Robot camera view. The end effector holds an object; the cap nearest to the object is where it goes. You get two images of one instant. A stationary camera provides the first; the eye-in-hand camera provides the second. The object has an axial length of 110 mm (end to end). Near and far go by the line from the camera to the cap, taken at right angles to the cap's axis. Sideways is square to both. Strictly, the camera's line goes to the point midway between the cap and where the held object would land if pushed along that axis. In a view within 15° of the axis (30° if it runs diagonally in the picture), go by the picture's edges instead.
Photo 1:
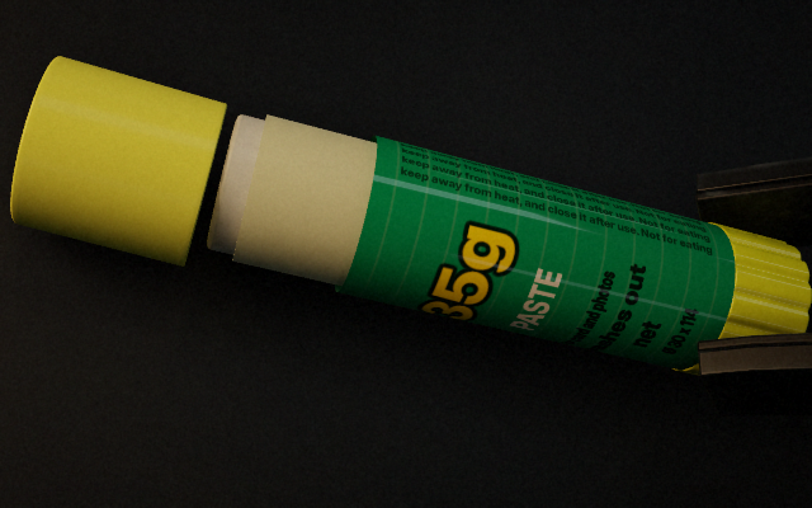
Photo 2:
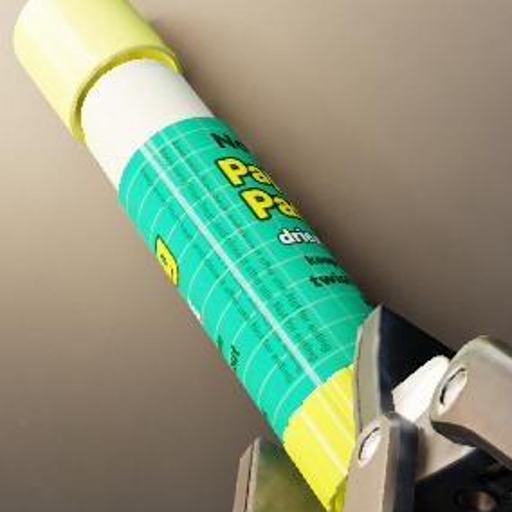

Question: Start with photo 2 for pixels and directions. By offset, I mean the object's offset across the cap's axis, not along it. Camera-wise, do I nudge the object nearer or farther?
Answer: farther

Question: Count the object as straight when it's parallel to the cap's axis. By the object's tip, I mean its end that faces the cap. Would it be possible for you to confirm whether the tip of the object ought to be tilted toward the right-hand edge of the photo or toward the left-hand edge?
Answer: It ought to be tilted toward the left-hand edge.

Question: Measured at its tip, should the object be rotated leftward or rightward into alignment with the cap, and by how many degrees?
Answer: Leftward, 2°

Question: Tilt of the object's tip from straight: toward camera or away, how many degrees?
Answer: Away, 3°

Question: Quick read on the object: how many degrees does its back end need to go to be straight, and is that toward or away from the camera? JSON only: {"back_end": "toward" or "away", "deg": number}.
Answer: {"back_end": "away", "deg": 3}

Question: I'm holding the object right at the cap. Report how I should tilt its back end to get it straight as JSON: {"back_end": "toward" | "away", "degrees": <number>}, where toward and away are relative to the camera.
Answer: {"back_end": "away", "degrees": 3}
